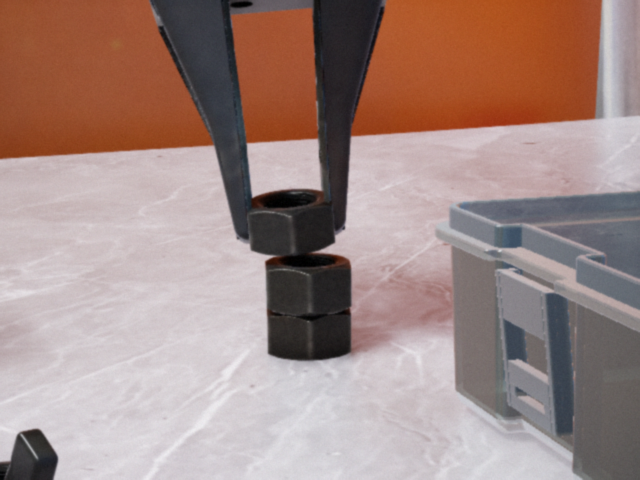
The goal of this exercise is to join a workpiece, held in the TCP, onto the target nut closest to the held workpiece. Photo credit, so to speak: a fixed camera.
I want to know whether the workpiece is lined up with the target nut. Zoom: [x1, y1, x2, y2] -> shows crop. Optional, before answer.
[190, 110, 400, 320]
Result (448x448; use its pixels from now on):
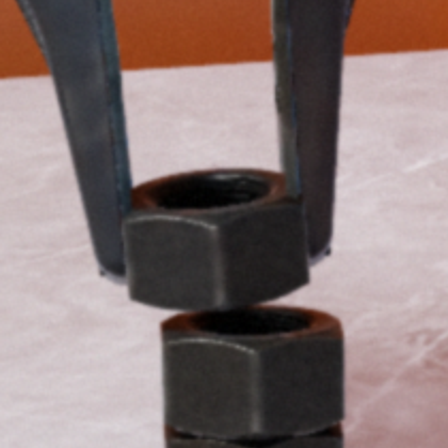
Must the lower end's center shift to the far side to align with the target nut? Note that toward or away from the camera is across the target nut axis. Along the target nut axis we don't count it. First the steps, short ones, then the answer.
Lower end at (218, 285), target nut at (251, 321)
Gap along the axis ≈ 4.1 mm
Pushed straight on, it lands at (218, 317)
Its miss has a component of 5.1 px to the far side
Scale that way ≈ 1.53 px/mm
Offset = 5.1 / 1.53 = 3.3 mm
=> no
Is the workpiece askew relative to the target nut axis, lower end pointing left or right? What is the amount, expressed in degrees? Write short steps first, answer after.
Lower end at (218, 285)
10 mm back along its center line: (211, 212)
If it were straight, that would be at (217, 210)
The difference has a component of 5.5 px left
At about 7.68 px/mm, that's 5.5 / 7.68 = 0.7 mm
Its top leans asin(0.7 / 10) = 4° that way, so its lower end points right
=> right, 4°
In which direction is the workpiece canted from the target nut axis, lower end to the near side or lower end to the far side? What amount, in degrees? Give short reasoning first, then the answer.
If it were straight, the workpiece would be seen about 79° from end-on
It's seen about 74° from end-on
Its top leans 79 - 74 = 5° to the near side, so its lower end points to the far side
=> far side, 5°
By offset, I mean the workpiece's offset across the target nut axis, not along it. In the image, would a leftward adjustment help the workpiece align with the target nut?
No
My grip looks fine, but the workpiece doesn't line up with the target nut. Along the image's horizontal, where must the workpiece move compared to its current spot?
To the right of it.
